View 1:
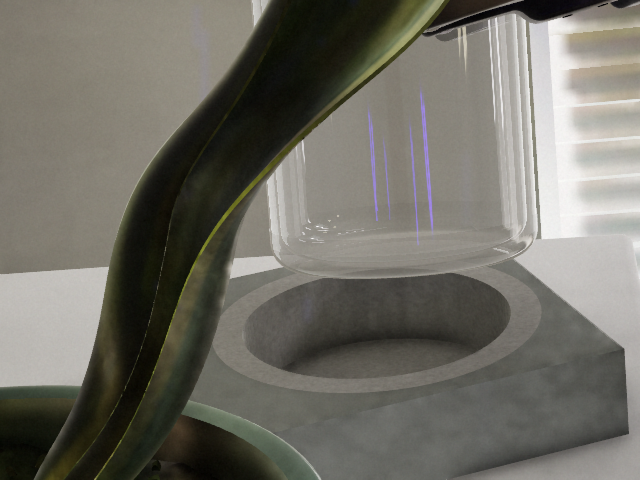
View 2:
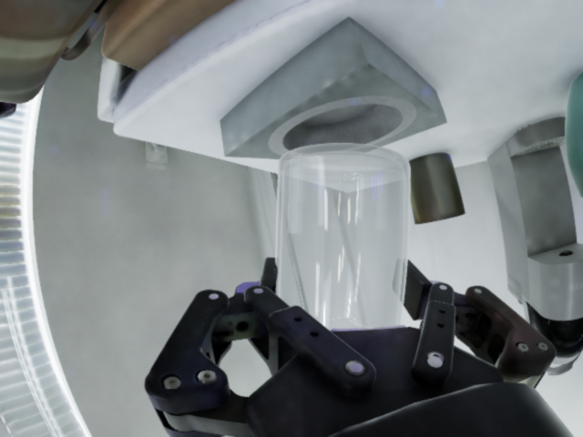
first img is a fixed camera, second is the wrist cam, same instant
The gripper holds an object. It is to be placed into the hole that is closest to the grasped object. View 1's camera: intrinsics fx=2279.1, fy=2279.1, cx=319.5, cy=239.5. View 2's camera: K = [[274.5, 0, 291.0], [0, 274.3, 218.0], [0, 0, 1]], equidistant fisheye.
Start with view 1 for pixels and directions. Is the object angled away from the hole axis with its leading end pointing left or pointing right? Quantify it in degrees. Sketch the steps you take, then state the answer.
Leading end at (405, 260)
50 mm back along its center line: (392, 81)
If it were straight, that would be at (390, 90)
The difference has a component of 3.8 px right
At about 3.65 px/mm, that's 3.8 / 3.65 = 1.0 mm
Its tail end leans asin(1.0 / 50) = 1° that way, so its leading end points left
Final answer: left, 1°
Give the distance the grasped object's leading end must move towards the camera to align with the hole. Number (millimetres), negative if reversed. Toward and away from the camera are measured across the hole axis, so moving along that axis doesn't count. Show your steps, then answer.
View 1: leading end at (405, 260), hole at (375, 320)
View 2: leading end at (344, 156), hole at (343, 132)
Let g be the gap along the axis, d the offset away from view 1's camera, and s the offset to the right in view 1
s ≈ 9.8 mm
In view 1 it looks 16.0 mm out along the axis: 0.92 g + 0.4 d = 16.0
In view 2 it looks -3.0 mm across the axis (right is positive): -0.97 d - 0.24 s = -3.0
Solving: g = 17.1 mm, d = 0.7 mm
Final answer: 0.7
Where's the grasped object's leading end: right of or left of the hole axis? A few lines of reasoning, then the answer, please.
Leading end at (405, 260), hole at (375, 320)
Gap along the axis ≈ 17.2 mm
Pushed straight in, it lands at (410, 316)
Its miss has a component of 34.9 px right
Scale that way ≈ 3.55 px/mm
Offset = 34.9 / 3.55 = 9.8 mm
Final answer: right
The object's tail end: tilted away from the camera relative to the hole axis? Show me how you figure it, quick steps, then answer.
If it were straight, the object would be seen about 68° from end-on
It's seen about 82° from end-on
Its tail end leans 82 - 68 = 14° away from the camera, so its leading end points towards the camera
Final answer: yes
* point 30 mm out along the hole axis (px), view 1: (366, 221)
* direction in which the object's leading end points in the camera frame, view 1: [0.07, 0.99, 0.14]
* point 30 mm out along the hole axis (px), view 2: (355, 179)
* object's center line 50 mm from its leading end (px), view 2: (342, 244)
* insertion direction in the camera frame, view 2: [-0.19, -0.98, 0.07]
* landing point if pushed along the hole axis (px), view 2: (337, 128)
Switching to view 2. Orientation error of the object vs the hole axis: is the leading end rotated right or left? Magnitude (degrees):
right, 13°
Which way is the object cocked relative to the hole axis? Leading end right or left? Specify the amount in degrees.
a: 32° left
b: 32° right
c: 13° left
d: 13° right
d
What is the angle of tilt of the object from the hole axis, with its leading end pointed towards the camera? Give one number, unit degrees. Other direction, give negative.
2
